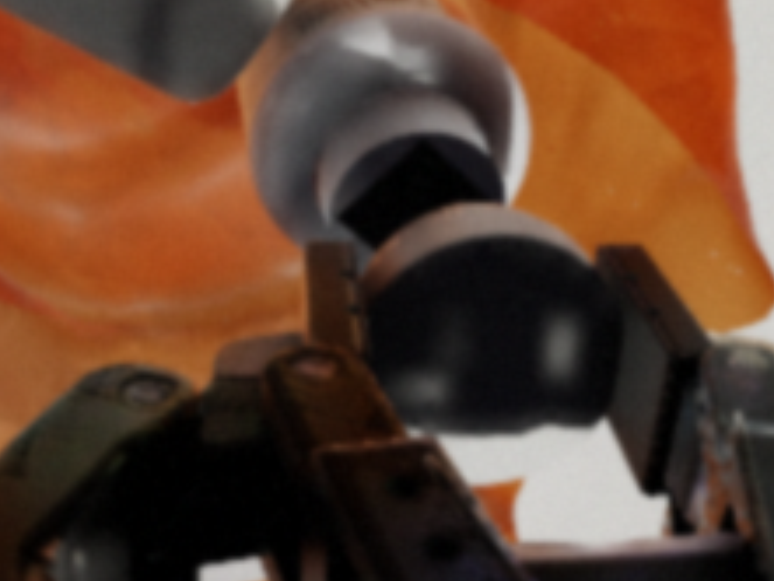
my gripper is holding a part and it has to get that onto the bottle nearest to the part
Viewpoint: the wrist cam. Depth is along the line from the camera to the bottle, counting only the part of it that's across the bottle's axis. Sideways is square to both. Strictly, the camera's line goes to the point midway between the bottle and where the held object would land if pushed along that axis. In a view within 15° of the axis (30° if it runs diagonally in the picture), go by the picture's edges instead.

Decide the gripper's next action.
Swing the part's tail end 12° farther from the camera, pivoting on its leading end. Shift the part 2 mm left. Then push it straight on.

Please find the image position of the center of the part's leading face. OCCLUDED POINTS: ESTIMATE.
(471, 317)

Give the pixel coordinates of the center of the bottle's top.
(418, 213)

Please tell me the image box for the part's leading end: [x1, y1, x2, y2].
[352, 203, 586, 421]

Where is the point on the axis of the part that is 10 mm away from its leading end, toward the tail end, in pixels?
(482, 346)

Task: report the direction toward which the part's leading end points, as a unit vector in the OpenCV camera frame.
[0.04, -0.30, 0.95]

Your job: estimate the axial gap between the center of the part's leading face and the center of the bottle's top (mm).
32

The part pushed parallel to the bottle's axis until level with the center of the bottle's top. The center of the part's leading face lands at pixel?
(427, 209)
